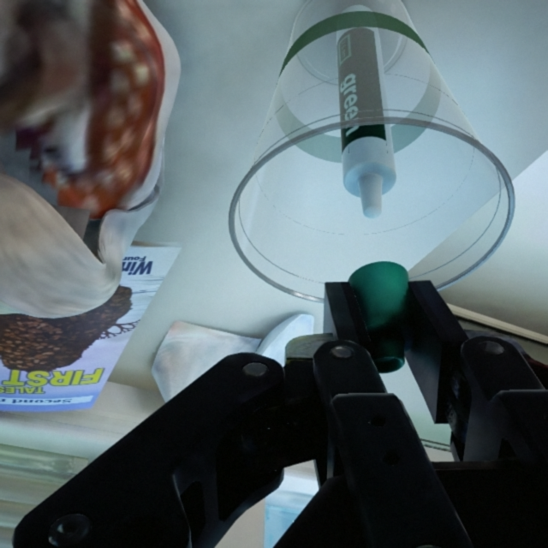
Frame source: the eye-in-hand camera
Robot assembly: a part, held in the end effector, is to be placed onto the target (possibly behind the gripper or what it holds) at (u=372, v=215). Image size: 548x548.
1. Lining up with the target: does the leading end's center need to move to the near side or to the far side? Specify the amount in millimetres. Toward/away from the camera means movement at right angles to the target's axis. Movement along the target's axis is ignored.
Far side, 7.1 mm
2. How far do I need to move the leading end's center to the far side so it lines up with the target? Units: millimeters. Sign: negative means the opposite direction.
7.1
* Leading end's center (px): (377, 278)
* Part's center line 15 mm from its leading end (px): (381, 323)
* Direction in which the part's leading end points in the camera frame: [0.02, -0.81, 0.58]
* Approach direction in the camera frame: [0.02, -0.81, 0.59]
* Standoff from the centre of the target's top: 29.8 mm
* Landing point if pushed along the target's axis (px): (369, 201)
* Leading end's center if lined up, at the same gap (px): (380, 291)
